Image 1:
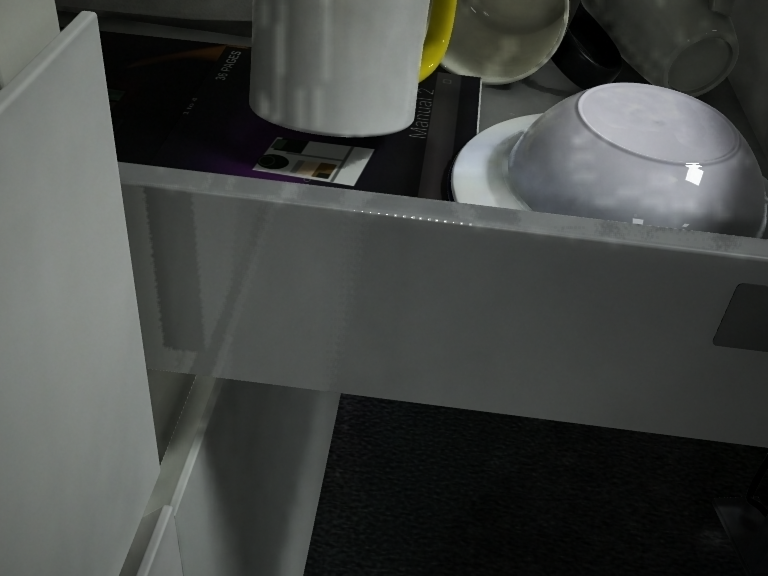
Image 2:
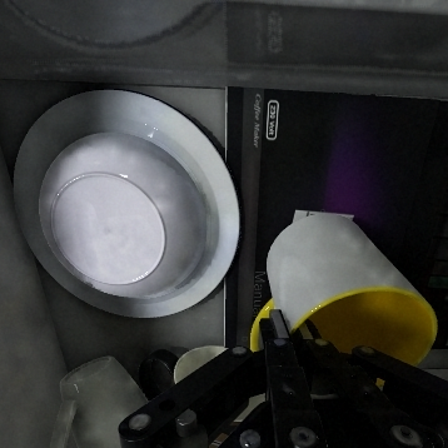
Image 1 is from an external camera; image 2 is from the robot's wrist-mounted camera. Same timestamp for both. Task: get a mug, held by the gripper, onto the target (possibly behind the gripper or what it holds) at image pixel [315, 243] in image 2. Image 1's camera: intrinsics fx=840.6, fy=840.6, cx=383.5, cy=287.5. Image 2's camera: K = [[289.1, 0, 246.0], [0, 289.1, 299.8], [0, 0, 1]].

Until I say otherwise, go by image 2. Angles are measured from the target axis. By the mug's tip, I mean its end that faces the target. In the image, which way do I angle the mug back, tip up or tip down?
Tip down
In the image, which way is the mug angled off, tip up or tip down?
Tip up
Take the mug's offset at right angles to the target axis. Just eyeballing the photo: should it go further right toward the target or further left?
It should go further right.
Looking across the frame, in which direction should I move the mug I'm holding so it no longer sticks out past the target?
To the right.
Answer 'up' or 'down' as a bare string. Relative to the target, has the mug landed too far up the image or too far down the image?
down
